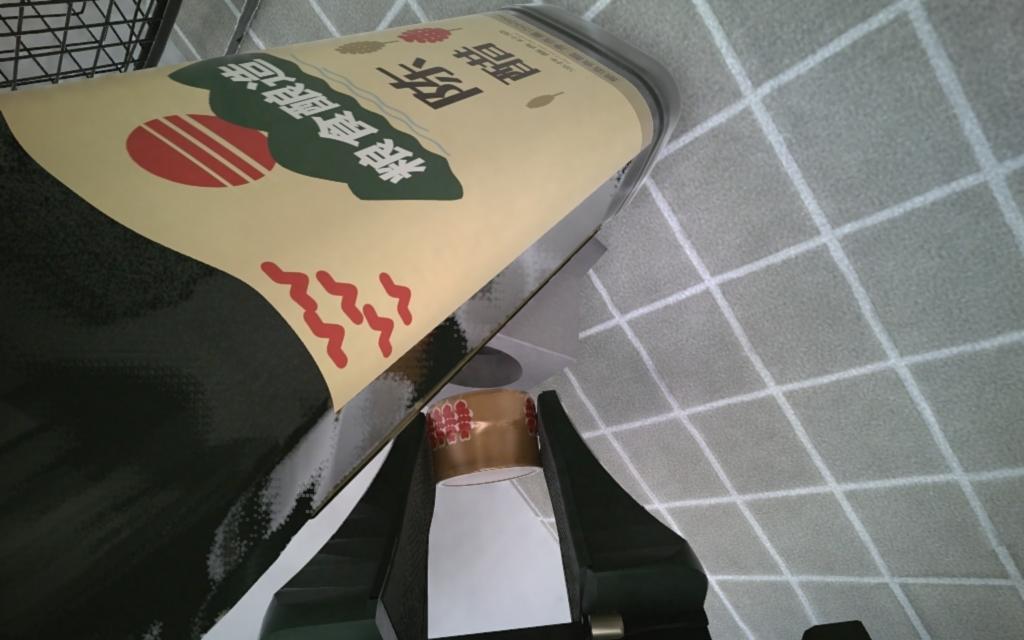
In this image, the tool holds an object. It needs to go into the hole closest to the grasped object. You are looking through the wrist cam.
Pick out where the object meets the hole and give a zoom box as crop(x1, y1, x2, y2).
crop(330, 310, 590, 570)
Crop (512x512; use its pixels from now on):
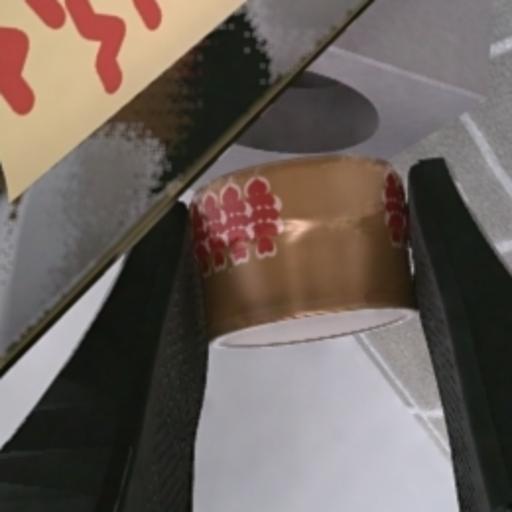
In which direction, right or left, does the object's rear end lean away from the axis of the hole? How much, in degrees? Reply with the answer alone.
right, 14.6°
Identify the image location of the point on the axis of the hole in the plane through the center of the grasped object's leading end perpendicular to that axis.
(263, 193)
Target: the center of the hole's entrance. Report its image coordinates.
(275, 112)
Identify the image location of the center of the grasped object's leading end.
(295, 185)
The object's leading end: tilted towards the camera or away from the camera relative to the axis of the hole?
towards
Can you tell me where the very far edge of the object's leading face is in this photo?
(288, 211)
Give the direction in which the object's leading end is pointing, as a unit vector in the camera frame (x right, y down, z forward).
[-0.15, -0.91, 0.39]
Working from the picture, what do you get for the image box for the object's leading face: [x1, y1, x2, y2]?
[188, 153, 399, 214]
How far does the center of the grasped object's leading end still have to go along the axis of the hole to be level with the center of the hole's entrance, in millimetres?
14.5 mm
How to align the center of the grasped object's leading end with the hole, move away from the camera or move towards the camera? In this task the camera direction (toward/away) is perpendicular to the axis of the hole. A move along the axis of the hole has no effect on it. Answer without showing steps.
away
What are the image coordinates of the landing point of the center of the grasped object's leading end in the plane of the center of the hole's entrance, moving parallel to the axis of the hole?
(306, 102)
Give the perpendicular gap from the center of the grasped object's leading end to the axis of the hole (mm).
7.2 mm
